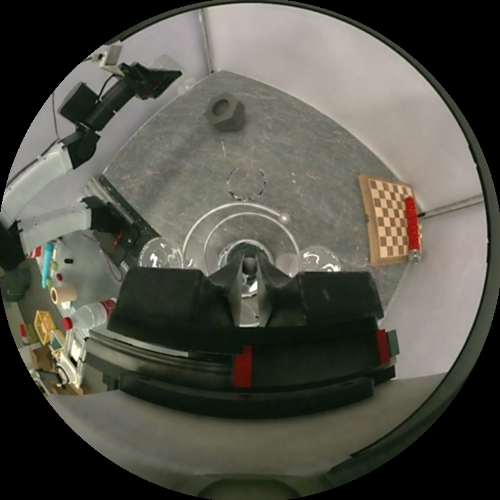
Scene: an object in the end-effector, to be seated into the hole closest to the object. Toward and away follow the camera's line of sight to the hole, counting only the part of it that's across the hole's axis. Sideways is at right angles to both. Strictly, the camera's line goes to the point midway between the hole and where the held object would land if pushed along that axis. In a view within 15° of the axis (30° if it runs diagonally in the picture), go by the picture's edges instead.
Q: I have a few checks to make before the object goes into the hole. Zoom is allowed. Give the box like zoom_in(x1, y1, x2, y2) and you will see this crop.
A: zoom_in(160, 50, 260, 150)
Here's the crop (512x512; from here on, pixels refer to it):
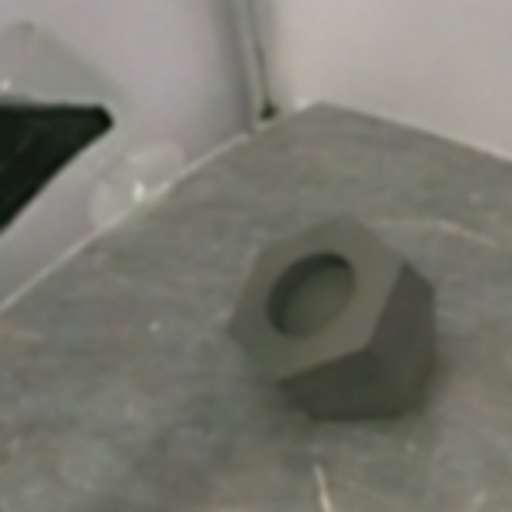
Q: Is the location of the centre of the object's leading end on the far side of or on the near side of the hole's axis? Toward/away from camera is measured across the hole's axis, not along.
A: far side
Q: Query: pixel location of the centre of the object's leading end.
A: x=138, y=187
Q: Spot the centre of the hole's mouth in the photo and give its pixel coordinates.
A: x=309, y=293
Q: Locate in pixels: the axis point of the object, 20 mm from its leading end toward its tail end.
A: x=113, y=168
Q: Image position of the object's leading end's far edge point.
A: x=115, y=173
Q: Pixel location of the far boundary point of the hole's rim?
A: x=281, y=273
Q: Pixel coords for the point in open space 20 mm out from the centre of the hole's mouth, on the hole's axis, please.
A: x=290, y=280
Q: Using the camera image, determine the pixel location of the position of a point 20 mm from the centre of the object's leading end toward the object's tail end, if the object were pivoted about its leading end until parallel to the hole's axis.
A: x=111, y=171
